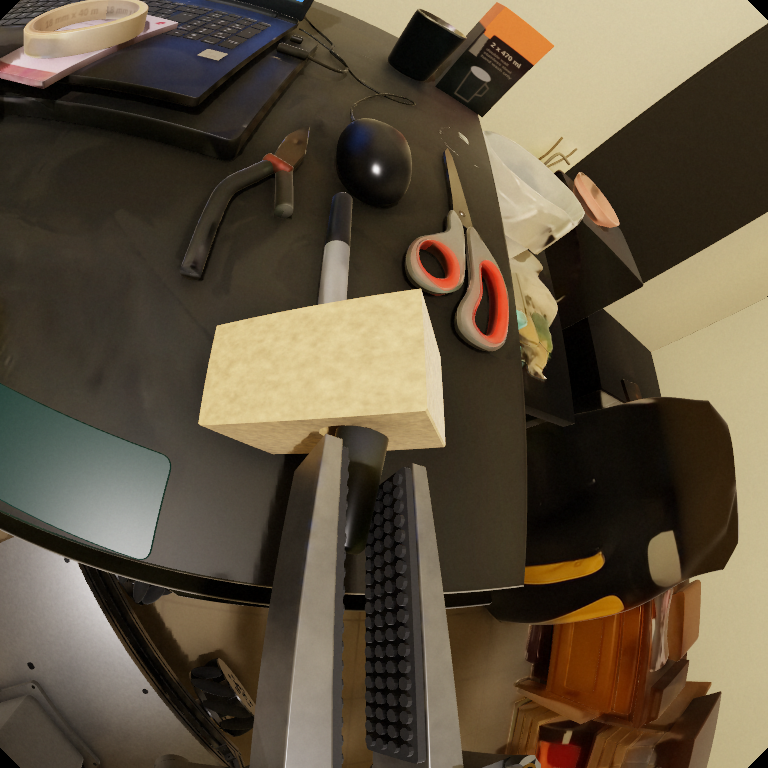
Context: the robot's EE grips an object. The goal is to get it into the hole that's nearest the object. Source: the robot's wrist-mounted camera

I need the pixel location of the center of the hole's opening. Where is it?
[348, 433]
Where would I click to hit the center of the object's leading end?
[362, 435]
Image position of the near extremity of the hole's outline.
[347, 425]
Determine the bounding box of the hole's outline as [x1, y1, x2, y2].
[318, 425, 377, 439]
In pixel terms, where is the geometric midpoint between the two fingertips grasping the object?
[358, 480]
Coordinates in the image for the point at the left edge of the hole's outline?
[318, 432]
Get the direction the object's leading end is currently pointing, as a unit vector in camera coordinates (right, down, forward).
[0.18, -0.88, 0.43]
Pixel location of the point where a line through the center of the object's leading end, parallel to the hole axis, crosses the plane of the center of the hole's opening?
[362, 428]
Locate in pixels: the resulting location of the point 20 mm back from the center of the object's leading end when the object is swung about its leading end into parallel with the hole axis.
[361, 505]
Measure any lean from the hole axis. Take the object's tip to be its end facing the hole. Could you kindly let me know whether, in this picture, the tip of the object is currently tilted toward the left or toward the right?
The tip is tilted toward the right.
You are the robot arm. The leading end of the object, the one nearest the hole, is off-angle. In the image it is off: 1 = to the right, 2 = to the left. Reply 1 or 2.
1
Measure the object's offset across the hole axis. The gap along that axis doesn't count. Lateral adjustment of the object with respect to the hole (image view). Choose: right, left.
Left
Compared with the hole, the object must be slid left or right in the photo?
Left
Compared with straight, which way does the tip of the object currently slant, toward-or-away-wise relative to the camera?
Away from the camera
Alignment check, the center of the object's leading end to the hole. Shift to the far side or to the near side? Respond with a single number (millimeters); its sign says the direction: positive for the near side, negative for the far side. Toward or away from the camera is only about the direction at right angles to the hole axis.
-6.3
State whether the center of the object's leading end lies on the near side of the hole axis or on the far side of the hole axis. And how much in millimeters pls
Near side, 6.3 mm
